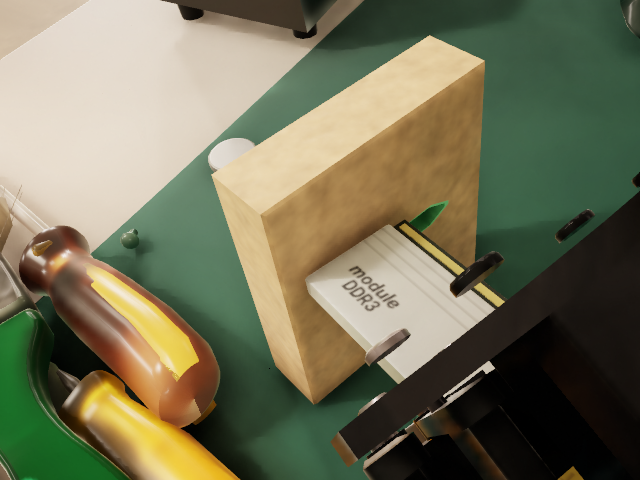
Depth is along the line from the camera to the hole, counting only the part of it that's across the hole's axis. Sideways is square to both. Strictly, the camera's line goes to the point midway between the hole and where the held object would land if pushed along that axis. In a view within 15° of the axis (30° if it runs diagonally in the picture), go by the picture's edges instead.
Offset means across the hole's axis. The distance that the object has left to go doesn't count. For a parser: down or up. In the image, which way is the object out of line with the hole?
down
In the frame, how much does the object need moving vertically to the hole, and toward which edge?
10 mm, toward the top edge
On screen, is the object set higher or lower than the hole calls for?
lower
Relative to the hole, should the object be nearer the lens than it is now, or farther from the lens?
Farther
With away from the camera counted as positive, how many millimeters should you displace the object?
18 mm
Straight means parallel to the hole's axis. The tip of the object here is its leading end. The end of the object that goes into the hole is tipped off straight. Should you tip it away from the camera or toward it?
toward
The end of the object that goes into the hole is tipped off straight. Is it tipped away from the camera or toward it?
away
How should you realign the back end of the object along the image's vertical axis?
Tilt it up
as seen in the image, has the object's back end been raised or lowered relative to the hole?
it's been lowered.
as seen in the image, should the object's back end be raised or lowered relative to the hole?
it should be raised.
